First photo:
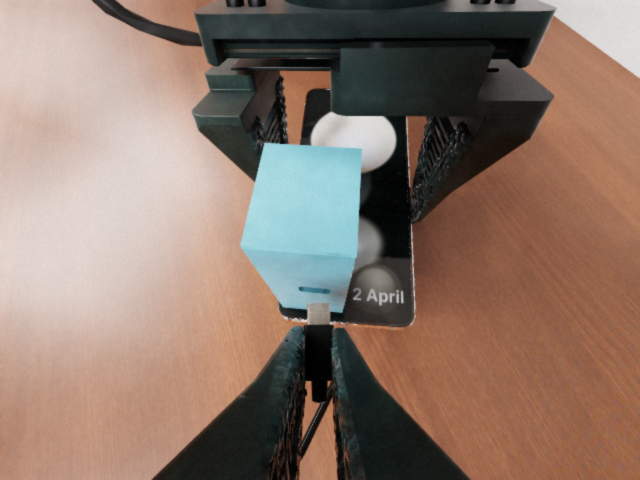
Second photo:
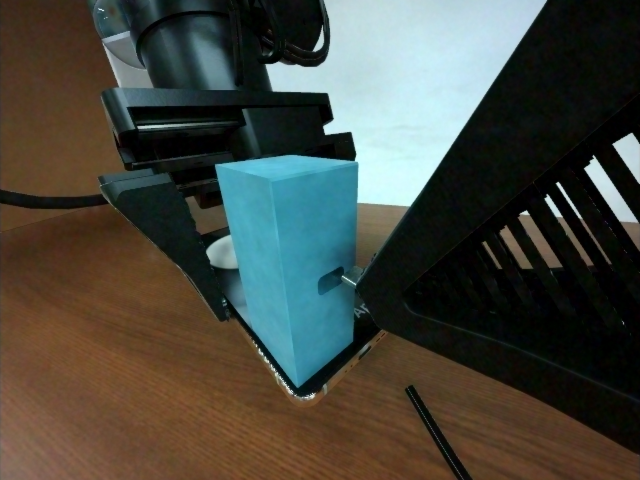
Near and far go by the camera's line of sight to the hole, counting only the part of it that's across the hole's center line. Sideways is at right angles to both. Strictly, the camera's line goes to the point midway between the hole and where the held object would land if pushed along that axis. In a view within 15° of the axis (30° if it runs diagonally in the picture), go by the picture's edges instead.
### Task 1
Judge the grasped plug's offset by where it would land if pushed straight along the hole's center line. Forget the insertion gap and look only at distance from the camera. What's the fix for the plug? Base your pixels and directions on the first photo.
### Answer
Move it away from the camera.
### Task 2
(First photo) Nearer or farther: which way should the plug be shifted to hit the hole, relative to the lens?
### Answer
Farther
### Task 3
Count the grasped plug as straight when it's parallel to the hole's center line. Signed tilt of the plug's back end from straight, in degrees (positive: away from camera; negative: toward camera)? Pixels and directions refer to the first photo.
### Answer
+7°
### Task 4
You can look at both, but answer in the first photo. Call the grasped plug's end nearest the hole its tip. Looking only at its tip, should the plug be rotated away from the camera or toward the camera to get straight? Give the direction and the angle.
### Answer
Away from the camera, 7°
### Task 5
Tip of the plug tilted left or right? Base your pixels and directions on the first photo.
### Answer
Left
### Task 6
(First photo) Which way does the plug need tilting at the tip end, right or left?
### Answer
Right
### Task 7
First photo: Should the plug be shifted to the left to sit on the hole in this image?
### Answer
Yes
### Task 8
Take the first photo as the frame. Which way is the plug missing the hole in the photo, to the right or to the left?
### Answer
It's missing it to the right.
